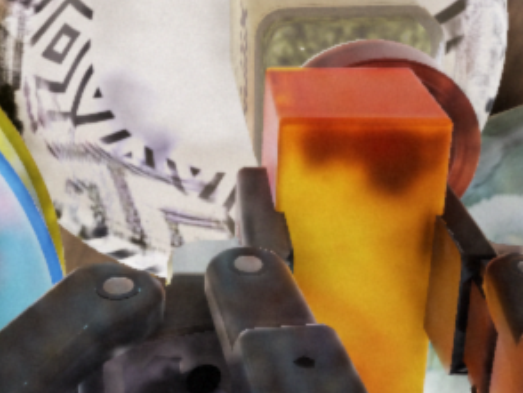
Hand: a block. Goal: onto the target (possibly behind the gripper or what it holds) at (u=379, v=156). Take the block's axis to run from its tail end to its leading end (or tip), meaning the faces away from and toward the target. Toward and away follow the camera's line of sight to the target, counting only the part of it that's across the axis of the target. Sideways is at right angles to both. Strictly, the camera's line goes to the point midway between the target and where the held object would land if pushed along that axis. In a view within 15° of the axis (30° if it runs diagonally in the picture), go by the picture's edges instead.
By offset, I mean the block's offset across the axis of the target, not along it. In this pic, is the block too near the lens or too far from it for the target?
Too far
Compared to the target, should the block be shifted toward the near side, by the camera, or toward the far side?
Toward the near side, 1 mm.
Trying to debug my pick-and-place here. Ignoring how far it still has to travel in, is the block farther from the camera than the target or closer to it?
Farther
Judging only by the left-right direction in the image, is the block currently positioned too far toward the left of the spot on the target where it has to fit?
Yes
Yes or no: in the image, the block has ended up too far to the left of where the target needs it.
Yes
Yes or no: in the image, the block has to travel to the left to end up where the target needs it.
No
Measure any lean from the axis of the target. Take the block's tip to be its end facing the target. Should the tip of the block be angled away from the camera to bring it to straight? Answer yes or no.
no
